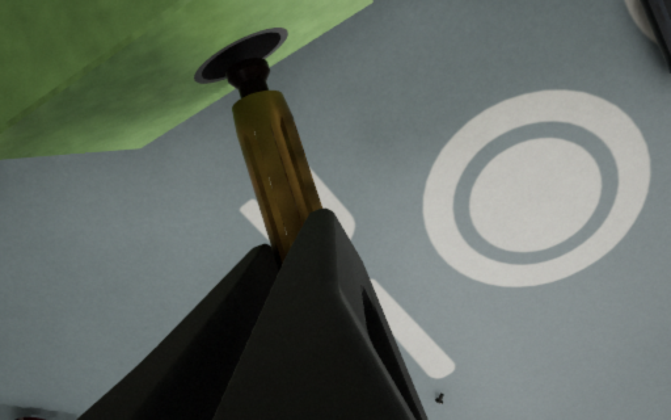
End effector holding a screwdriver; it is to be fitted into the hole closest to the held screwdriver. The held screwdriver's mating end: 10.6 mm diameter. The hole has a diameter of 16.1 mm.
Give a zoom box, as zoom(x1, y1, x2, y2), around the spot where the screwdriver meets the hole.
zoom(70, 0, 370, 300)
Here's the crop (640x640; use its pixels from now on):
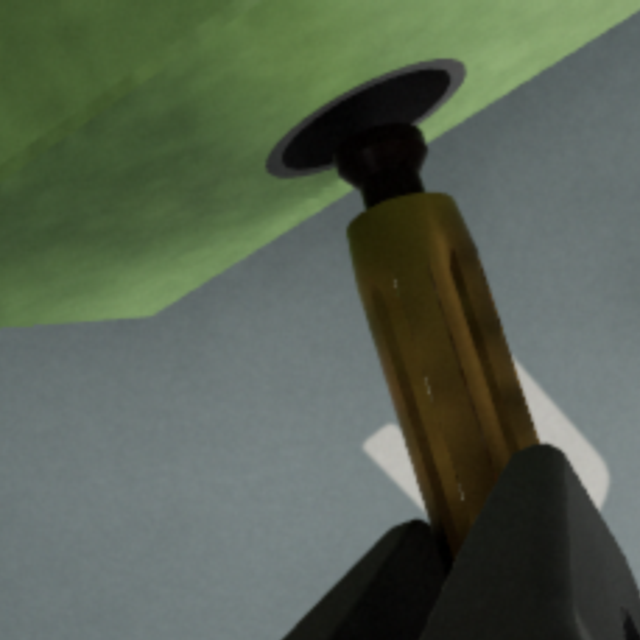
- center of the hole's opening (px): x=367, y=121
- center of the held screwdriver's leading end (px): x=377, y=144
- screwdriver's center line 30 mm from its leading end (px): x=483, y=475
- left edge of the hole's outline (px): x=284, y=165
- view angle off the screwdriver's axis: 65°
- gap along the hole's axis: 2 mm
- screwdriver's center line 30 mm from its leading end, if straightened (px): x=544, y=453
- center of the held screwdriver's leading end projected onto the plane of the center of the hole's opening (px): x=365, y=121
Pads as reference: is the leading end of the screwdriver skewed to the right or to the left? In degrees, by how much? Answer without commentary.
0°
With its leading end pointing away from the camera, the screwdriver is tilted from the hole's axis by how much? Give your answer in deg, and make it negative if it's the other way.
+10
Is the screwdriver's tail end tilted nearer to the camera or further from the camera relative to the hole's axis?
nearer
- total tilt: 14°
